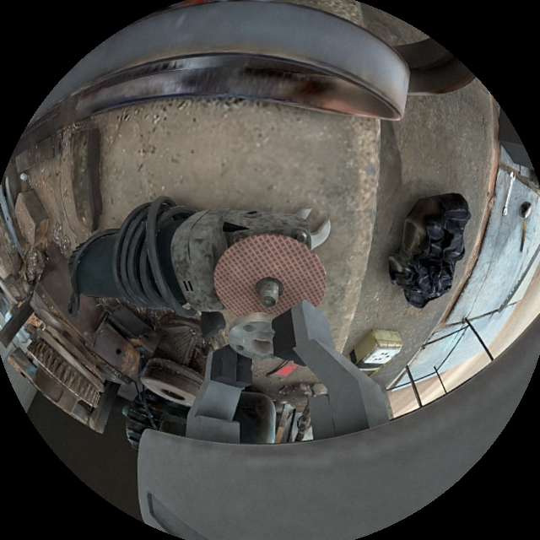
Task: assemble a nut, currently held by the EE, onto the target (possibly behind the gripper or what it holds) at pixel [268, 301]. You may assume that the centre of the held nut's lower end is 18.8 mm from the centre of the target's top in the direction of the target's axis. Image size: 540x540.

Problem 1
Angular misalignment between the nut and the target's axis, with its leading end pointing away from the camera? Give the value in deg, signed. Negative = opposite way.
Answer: -1
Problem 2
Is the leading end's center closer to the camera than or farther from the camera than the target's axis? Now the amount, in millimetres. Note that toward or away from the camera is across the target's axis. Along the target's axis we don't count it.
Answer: 3.7 mm farther
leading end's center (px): (262, 334)
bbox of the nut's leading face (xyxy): [229, 312, 295, 352]
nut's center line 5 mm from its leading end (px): (261, 343)
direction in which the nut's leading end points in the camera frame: [0.05, -0.55, 0.83]
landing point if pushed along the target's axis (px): (264, 306)
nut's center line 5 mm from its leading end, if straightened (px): (261, 343)
